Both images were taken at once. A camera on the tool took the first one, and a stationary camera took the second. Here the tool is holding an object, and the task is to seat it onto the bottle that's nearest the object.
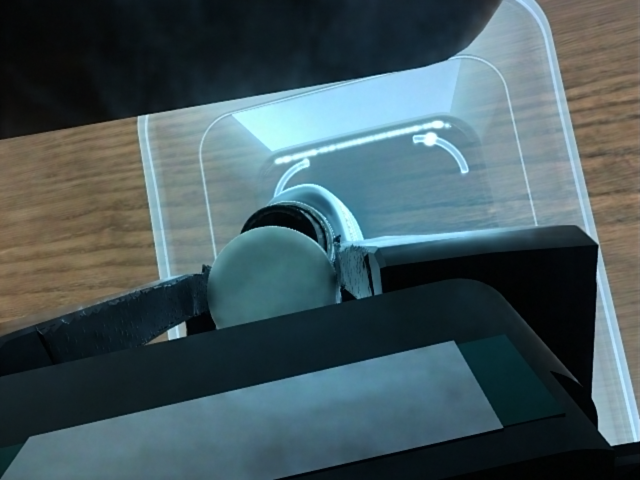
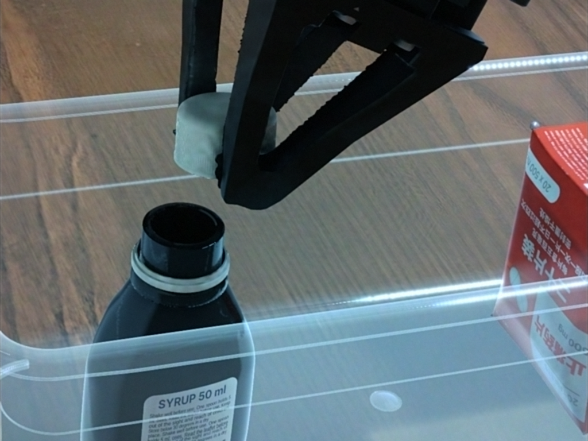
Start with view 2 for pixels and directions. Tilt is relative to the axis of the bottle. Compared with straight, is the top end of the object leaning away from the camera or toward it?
Away

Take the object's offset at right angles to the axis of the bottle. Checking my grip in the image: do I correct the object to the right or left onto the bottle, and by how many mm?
Left, 9.9 mm

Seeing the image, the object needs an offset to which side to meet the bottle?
The left

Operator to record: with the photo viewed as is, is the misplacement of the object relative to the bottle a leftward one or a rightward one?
Rightward

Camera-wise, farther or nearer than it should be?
Farther

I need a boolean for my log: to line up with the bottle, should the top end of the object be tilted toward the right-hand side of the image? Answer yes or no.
yes
